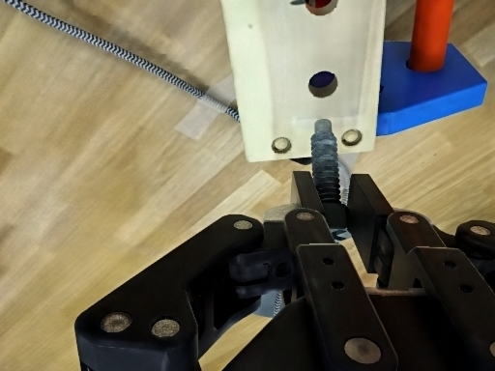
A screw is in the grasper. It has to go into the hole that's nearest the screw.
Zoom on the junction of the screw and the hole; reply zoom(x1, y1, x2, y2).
zoom(220, 10, 420, 210)
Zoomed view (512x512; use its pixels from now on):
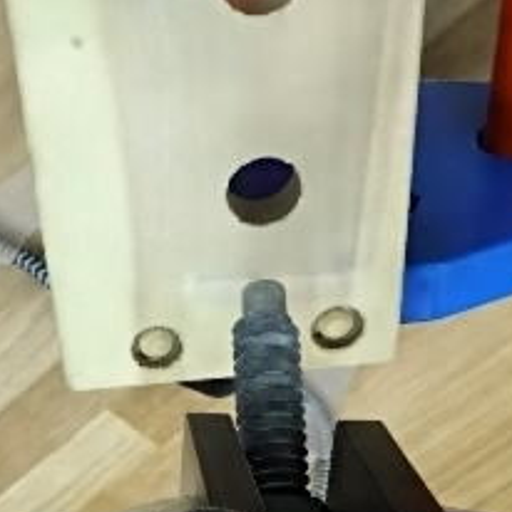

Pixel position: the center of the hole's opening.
(264, 192)

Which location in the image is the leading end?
(263, 290)

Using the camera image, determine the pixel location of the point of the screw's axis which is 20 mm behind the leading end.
(269, 394)

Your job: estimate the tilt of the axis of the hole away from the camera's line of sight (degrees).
29

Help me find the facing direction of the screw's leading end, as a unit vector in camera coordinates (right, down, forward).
[0.03, -0.91, 0.42]

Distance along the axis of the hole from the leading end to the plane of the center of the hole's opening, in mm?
30.1 mm

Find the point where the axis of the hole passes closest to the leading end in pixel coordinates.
(287, 277)

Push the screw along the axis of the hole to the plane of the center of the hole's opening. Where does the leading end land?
(242, 204)

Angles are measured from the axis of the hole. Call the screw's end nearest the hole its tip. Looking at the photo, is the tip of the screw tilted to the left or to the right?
To the right.

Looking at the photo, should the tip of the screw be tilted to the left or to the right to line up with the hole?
To the left.

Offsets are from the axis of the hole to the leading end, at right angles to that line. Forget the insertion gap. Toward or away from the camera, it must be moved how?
Toward the camera

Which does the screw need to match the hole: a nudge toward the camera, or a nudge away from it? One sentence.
It needs a nudge toward the camera.

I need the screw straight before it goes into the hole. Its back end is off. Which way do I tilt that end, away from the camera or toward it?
Toward the camera.

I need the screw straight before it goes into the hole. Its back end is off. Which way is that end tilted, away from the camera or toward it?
Away from the camera.
